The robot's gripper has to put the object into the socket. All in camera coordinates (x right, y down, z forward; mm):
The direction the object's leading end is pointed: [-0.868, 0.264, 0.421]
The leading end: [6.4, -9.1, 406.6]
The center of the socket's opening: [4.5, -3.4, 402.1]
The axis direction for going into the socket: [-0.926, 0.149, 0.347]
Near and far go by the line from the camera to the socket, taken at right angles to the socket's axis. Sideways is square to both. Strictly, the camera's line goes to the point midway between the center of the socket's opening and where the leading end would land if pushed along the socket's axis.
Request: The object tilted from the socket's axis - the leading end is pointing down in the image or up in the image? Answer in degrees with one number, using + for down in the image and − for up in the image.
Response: 7
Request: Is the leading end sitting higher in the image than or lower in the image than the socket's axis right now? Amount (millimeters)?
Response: Higher, 5.3 mm
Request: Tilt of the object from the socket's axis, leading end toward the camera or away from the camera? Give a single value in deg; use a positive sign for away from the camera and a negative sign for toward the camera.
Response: 5
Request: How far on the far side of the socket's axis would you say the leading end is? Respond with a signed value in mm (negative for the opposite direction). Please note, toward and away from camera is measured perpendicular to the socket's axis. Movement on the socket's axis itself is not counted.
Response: 5.2
